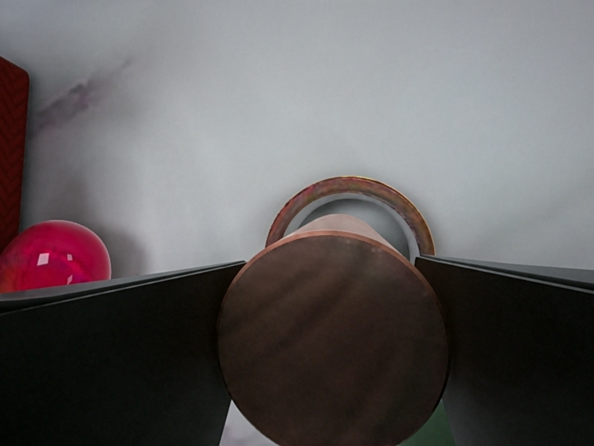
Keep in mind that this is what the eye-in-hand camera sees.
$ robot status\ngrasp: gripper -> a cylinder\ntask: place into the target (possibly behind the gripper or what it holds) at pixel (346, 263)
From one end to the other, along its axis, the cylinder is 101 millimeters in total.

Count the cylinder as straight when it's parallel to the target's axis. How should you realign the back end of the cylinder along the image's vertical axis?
Tilt it up

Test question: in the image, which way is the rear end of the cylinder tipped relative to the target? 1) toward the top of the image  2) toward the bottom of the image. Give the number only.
2

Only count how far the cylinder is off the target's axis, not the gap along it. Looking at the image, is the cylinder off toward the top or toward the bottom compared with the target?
It's off toward the top of the image.

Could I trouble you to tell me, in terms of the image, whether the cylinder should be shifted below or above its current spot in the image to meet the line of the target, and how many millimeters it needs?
Below, 4.3 mm
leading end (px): (337, 260)
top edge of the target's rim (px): (346, 192)
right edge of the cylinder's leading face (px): (385, 260)
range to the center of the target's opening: 19.7 cm
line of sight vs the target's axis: 6 degrees
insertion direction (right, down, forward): [0.15, 0.02, 0.99]

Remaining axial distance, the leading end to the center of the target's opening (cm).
Can't tell exactly when looking along the axis: roughly 1.70 to 3.80 cm. A side view would settle it.
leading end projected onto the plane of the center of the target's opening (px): (340, 255)
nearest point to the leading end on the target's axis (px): (345, 269)
